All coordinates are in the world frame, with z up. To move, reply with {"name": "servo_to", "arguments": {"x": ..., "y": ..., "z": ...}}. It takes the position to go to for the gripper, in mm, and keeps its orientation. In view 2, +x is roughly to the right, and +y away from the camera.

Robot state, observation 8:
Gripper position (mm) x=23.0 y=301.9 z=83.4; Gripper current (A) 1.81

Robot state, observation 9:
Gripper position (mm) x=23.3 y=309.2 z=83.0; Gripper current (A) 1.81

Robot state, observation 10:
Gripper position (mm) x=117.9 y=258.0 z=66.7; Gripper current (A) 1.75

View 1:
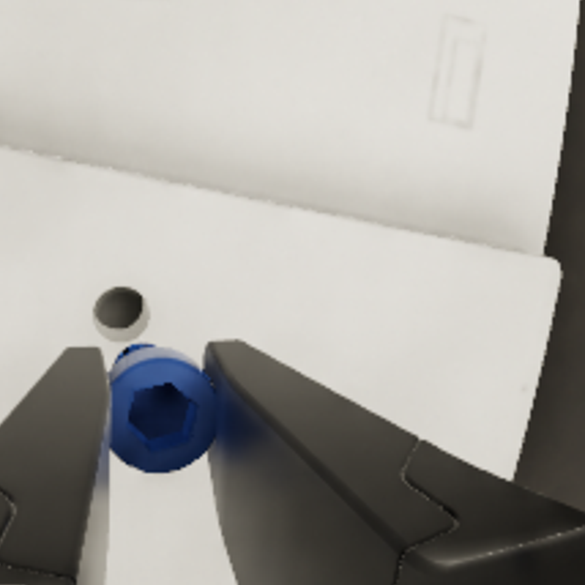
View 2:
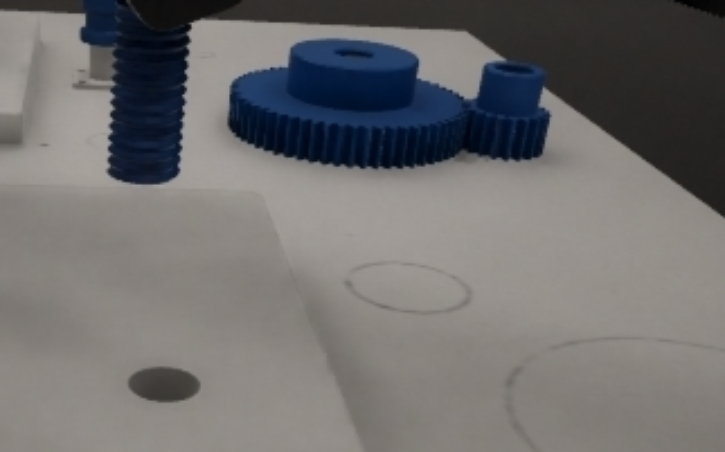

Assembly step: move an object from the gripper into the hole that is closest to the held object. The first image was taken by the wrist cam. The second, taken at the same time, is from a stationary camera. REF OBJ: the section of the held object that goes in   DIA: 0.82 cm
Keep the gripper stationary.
{"name": "servo_to", "arguments": {"x": 117.9, "y": 258.0, "z": 66.7}}
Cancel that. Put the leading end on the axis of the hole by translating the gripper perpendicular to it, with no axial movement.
{"name": "servo_to", "arguments": {"x": 121.0, "y": 261.2, "z": 66.7}}
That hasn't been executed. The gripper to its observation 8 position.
{"name": "servo_to", "arguments": {"x": 23.0, "y": 301.9, "z": 83.4}}
